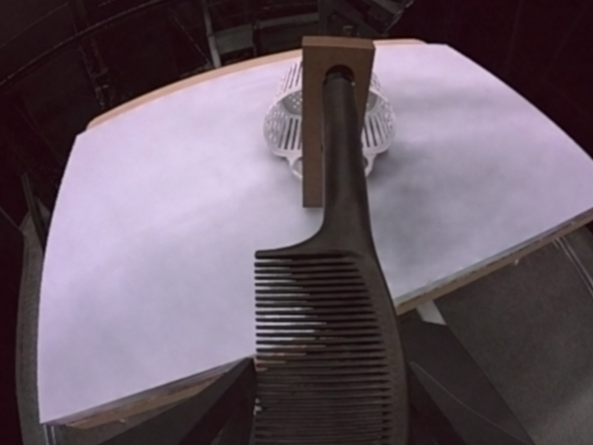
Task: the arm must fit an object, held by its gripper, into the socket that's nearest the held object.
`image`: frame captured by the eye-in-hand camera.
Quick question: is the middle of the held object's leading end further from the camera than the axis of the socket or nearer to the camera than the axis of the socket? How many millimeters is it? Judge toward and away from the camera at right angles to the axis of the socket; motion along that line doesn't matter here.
nearer, 8 mm
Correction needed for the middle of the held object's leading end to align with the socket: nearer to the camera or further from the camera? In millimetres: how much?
further, 8 mm
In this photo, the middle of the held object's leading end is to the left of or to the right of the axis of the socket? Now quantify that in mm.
left, 2 mm
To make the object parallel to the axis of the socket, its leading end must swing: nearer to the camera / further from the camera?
further
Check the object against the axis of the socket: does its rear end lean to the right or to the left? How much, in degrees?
left, 1°
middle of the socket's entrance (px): [339, 77]
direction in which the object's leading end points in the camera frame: [-0.03, -0.92, 0.39]
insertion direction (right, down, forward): [-0.03, -0.89, 0.46]
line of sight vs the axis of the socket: 26°
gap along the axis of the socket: 27 mm
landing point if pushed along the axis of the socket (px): [336, 67]
